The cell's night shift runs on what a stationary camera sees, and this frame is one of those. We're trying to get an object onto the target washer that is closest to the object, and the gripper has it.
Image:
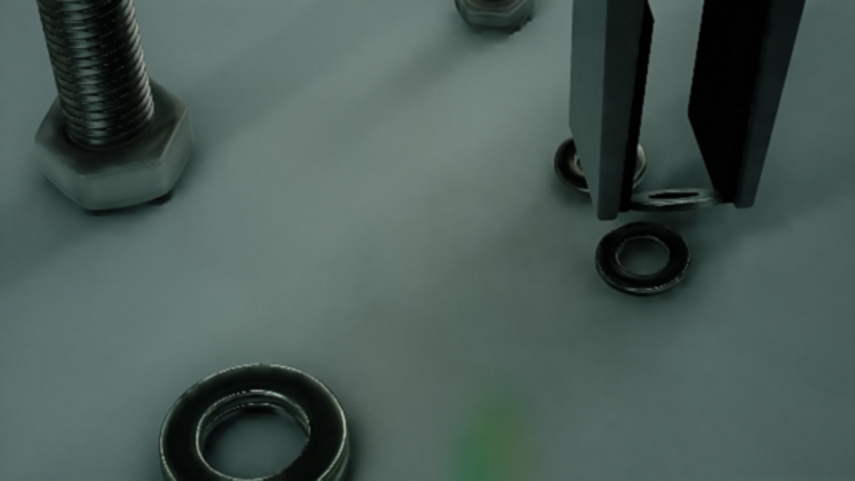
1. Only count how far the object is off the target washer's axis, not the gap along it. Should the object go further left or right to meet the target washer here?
left

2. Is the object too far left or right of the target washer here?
right

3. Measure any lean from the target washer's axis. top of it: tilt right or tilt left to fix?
right

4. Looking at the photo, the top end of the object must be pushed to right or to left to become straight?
right

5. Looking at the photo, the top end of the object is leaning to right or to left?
left

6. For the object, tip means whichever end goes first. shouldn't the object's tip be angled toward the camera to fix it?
no

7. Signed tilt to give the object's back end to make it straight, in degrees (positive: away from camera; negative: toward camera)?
-38°

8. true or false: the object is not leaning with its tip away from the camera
true

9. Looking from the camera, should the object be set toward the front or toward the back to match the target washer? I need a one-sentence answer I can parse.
It should be set toward the front.

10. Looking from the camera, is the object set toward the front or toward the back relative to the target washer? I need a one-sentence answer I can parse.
It is set toward the back.

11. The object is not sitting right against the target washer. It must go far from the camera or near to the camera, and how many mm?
Near to the camera, by 6 mm.
